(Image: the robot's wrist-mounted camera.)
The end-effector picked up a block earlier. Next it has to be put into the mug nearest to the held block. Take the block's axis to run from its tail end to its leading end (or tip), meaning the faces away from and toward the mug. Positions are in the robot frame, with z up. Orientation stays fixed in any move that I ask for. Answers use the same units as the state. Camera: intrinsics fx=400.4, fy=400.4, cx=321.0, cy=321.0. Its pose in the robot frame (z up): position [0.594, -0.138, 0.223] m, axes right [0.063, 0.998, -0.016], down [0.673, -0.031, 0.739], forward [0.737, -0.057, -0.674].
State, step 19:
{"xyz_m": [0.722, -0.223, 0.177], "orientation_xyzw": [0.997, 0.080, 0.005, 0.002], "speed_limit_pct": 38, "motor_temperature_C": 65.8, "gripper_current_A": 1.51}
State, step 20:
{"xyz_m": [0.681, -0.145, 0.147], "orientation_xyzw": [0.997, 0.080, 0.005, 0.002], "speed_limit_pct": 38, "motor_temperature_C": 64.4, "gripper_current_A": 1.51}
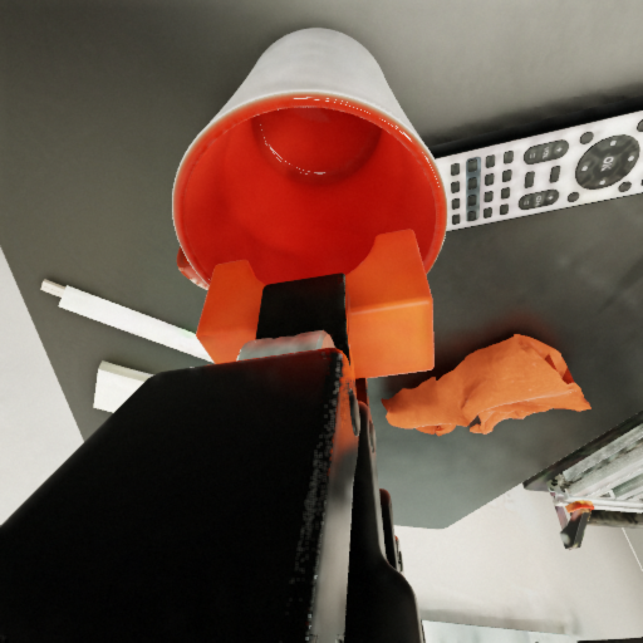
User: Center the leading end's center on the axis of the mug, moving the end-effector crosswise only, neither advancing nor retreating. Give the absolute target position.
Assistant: [0.675, -0.148, 0.147]
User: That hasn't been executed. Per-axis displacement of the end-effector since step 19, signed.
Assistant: [-0.041, 0.078, -0.030]
